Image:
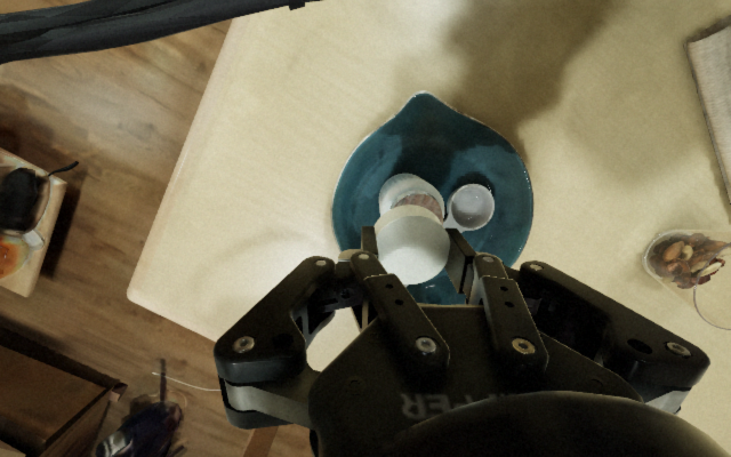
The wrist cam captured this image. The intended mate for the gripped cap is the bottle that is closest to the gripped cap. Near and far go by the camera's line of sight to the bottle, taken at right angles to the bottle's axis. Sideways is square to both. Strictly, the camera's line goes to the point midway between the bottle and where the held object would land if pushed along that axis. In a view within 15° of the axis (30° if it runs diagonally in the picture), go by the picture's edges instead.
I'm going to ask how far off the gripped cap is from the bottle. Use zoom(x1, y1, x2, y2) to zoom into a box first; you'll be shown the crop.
zoom(330, 140, 490, 300)
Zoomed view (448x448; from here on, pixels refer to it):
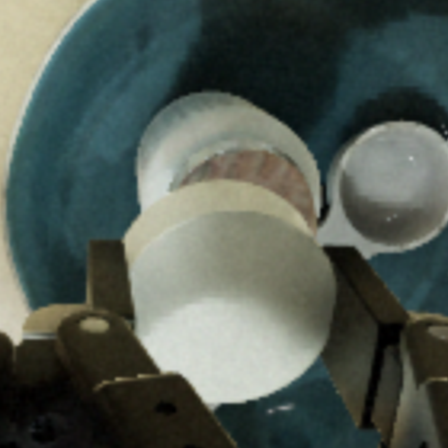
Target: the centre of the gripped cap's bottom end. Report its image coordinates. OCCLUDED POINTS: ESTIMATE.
[215, 275]
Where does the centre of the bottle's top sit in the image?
[245, 221]
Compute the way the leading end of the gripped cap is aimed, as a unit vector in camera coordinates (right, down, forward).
[-0.02, -0.41, 0.91]
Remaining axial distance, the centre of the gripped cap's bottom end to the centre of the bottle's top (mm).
Unclear from this far: about 17 to 38 mm. A closer look would help.
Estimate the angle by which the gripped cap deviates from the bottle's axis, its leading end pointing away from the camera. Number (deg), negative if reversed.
-9
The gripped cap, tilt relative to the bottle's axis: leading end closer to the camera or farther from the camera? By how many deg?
Closer, 9°
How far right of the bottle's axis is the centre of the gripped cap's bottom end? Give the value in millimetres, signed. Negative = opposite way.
-11.6
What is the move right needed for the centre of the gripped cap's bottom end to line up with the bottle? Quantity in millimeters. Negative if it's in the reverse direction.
11.6
